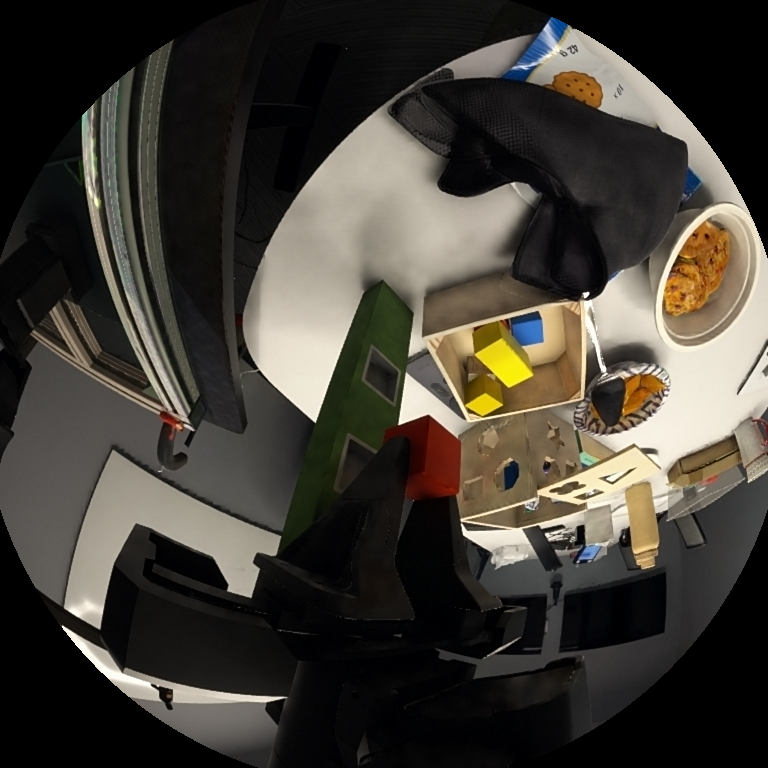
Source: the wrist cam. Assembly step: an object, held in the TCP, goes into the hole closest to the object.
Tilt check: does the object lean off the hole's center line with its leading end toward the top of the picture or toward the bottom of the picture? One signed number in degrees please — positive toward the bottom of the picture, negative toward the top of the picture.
2

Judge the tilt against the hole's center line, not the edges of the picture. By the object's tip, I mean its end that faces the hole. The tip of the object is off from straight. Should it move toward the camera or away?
toward

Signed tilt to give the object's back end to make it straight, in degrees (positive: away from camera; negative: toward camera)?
+2°

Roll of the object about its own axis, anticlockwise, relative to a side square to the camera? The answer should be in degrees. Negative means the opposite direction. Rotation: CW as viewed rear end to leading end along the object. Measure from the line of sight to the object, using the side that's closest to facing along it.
-32

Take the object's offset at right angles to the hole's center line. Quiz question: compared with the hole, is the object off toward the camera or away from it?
Toward it
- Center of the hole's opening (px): (363, 472)
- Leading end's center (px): (399, 466)
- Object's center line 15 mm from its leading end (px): (423, 460)
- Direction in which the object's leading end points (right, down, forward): [-0.71, 0.35, 0.61]
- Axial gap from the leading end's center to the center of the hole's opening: 27.3 mm
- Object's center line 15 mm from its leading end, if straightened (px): (424, 461)
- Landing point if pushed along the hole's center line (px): (360, 472)
